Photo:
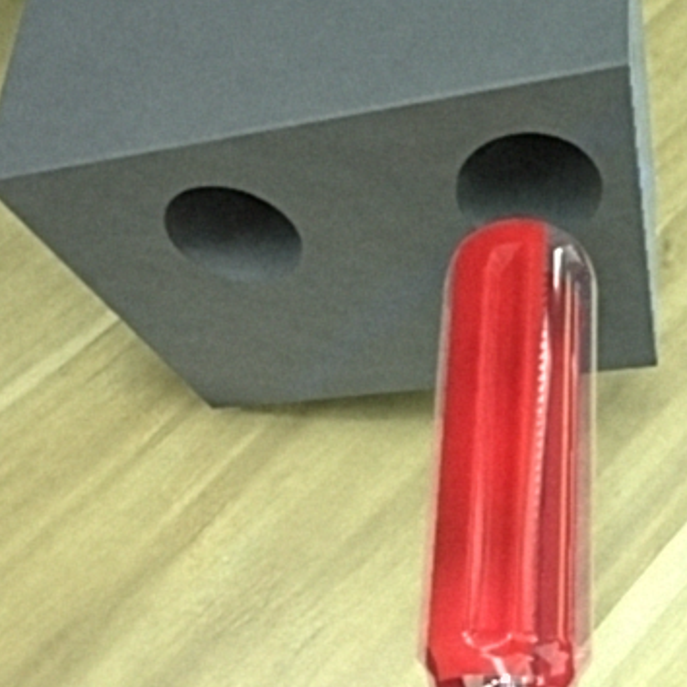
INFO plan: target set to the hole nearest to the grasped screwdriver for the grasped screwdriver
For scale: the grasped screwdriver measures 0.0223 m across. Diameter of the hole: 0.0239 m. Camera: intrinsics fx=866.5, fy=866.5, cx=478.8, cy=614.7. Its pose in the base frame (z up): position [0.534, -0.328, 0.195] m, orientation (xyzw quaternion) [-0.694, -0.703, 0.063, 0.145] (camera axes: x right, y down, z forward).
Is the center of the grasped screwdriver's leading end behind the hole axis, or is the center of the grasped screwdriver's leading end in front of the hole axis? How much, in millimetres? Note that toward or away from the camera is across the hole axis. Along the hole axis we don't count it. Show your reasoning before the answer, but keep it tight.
Leading end at (521, 257), hole at (528, 193)
Gap along the axis ≈ 18.7 mm
Pushed straight in, it lands at (525, 157)
Its miss has a component of 36.0 px toward the viewer
Scale that way ≈ 4.93 px/mm
Offset = 36.0 / 4.93 = 7.3 mm
Answer: 7.3 mm in front

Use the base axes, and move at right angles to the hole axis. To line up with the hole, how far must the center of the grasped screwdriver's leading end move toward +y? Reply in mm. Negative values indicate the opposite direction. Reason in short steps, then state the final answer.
Move to the right ≈ 0.7 mm, along [0.05, 0.99, 0.14]
Move away from the viewer ≈ 7.3 mm, along [0.01, 0.14, -0.99]
y: 0.7 × 0.99 + 7.3 × 0.14 = 1.7 mm
Answer: +1.7

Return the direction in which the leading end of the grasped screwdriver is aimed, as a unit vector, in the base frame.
[-1.00, 0.06, -0.01]

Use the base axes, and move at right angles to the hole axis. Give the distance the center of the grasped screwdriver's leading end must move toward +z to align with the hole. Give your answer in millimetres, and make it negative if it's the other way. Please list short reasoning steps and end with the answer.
Move to the right ≈ 0.7 mm, along [0.05, 0.99, 0.14]
Move away from the viewer ≈ 7.3 mm, along [0.01, 0.14, -0.99]
z: 0.7 × 0.14 + 7.3 × -0.99 = -7.1 mm
Answer: -7.1

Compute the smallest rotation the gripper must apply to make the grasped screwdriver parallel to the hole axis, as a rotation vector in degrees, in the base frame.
[0, 0, 0]

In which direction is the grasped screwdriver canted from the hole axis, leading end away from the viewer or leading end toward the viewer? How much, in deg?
0 deg

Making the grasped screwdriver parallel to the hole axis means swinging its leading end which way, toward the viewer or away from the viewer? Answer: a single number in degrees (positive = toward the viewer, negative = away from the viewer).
0

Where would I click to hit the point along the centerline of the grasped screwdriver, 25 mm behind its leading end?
(514, 406)

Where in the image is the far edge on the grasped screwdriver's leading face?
(520, 298)

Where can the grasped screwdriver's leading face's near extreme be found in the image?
(523, 211)

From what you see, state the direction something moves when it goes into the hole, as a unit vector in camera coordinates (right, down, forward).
[0.05, -0.95, 0.30]

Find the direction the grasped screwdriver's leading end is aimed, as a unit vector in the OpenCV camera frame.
[0.05, -0.95, 0.30]

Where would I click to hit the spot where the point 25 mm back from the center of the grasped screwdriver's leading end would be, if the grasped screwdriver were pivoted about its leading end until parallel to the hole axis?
(515, 406)

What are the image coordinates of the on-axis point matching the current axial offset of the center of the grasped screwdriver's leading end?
(524, 290)
